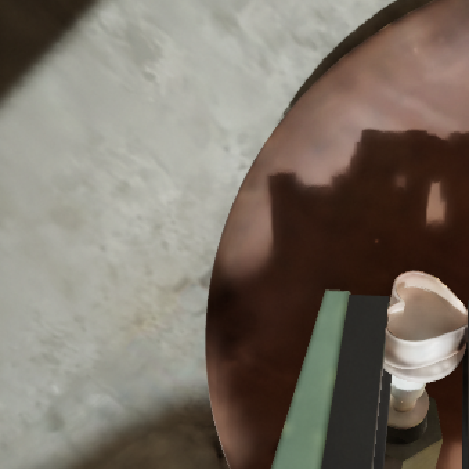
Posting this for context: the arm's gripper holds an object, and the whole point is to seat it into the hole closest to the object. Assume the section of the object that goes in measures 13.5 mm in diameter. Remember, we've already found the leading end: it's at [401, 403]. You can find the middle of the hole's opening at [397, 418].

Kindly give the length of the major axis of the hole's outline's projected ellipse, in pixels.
60
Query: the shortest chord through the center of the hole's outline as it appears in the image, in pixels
49
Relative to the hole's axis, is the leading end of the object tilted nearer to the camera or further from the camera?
Further
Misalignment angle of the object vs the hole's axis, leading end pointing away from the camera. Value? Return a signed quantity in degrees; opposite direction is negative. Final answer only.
16
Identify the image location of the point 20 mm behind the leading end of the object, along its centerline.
[411, 364]
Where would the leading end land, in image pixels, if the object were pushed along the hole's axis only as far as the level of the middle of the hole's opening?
[398, 418]
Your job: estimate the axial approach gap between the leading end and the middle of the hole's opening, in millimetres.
5.5
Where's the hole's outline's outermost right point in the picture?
[427, 424]
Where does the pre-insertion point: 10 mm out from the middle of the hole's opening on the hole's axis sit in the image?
[403, 391]
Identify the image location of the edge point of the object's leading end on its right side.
[428, 409]
